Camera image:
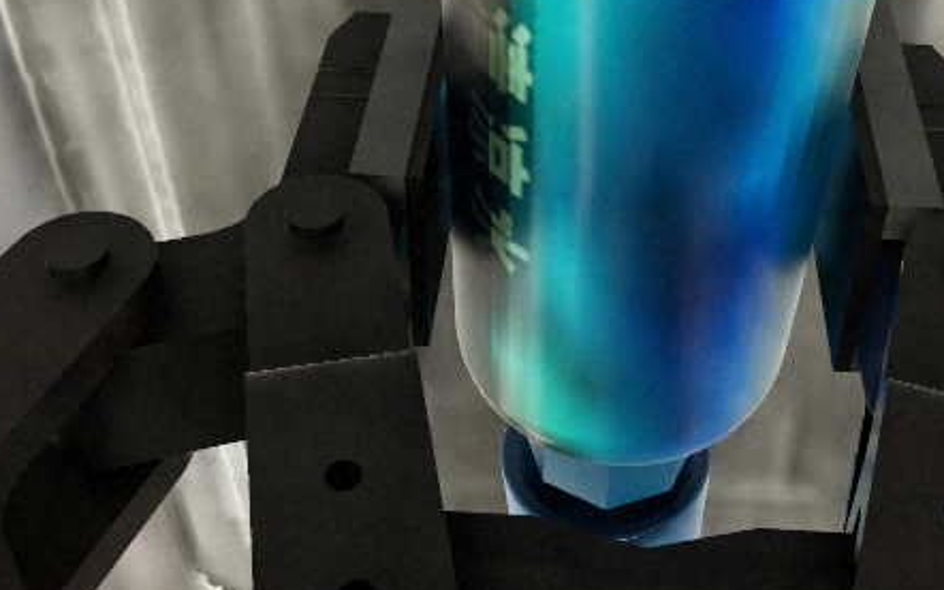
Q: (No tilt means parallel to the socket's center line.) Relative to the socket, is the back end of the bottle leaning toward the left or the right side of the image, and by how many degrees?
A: Toward the right side, 3 degrees
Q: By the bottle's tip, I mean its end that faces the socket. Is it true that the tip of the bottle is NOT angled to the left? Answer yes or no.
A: no
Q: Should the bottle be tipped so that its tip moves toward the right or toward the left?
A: Its tip should move toward the right.
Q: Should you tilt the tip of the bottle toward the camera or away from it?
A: toward
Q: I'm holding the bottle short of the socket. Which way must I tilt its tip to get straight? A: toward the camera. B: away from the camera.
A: A
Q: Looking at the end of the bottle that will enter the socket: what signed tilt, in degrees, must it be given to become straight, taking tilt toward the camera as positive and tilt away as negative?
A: 7°
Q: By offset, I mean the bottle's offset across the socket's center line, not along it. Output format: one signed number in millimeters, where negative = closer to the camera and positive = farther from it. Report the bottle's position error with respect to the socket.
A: -1.7
